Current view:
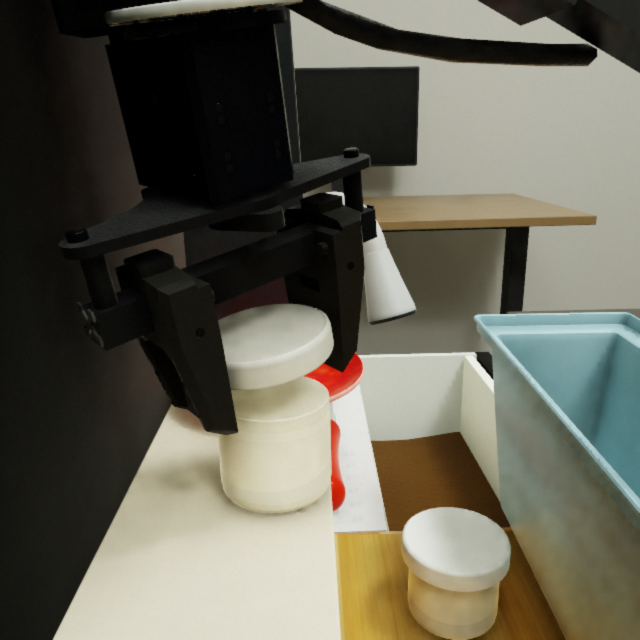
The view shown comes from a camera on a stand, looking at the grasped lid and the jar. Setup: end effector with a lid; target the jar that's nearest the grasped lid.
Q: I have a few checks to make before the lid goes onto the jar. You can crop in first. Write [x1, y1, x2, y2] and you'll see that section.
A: [130, 250, 380, 500]
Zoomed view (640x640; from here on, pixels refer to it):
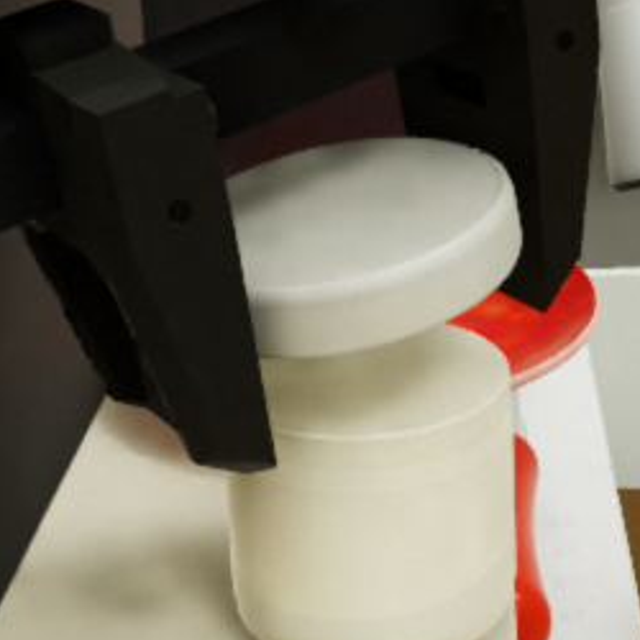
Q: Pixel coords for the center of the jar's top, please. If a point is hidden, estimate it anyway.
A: (366, 370)
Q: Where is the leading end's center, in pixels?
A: (348, 267)
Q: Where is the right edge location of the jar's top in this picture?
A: (510, 362)
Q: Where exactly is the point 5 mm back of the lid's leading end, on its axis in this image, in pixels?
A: (341, 232)
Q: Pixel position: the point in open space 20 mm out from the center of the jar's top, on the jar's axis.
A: (359, 232)
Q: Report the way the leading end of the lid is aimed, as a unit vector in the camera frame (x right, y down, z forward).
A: [0.16, 0.90, 0.40]
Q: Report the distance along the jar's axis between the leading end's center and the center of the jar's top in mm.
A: 18 mm
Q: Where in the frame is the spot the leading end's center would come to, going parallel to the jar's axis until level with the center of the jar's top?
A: (354, 396)
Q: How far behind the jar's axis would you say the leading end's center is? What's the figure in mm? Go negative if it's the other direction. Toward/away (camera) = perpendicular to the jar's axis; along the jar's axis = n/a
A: -8
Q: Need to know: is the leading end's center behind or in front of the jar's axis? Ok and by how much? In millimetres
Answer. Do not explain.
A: in front, 8 mm
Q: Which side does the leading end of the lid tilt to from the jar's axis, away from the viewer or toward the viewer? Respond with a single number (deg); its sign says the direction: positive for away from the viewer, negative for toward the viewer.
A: +5.7
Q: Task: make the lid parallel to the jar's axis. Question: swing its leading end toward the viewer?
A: yes
